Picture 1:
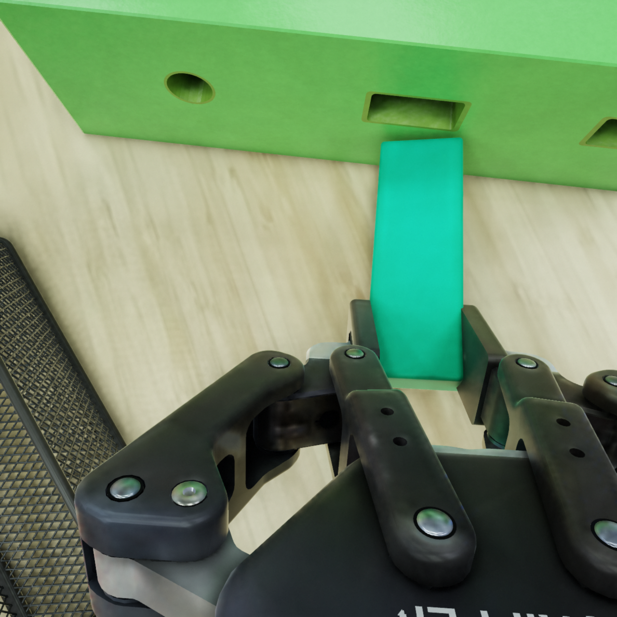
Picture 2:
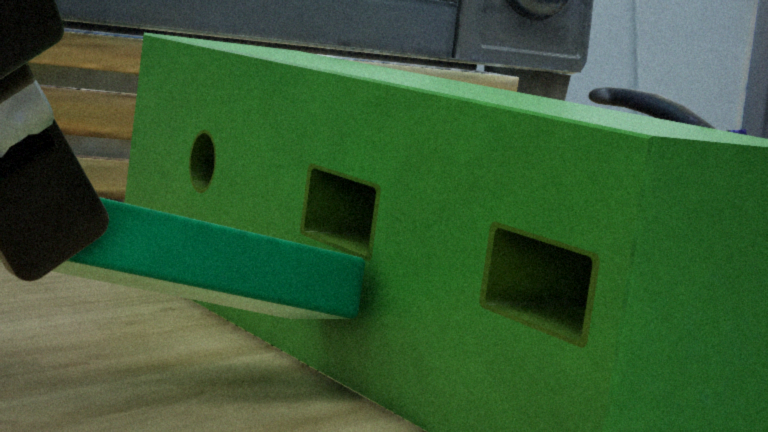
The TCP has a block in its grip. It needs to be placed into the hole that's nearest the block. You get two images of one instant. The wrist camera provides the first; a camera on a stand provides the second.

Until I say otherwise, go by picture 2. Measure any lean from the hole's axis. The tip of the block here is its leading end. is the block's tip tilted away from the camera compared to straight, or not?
yes

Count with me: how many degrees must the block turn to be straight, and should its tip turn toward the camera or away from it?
1.6 degrees, toward the camera.

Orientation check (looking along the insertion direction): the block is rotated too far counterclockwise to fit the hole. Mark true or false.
True

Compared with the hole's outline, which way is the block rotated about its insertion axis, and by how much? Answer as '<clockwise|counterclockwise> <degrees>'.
counterclockwise 13.8

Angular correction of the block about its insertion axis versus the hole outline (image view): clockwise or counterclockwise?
clockwise

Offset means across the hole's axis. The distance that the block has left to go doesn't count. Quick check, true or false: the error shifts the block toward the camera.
True

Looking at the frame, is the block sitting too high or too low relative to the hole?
Too low

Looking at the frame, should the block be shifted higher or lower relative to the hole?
Higher

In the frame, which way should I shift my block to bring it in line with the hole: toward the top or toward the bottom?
top

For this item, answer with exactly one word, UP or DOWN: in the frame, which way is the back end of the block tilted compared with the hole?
UP

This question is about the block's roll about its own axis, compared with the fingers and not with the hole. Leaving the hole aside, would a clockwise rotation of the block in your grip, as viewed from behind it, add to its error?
No
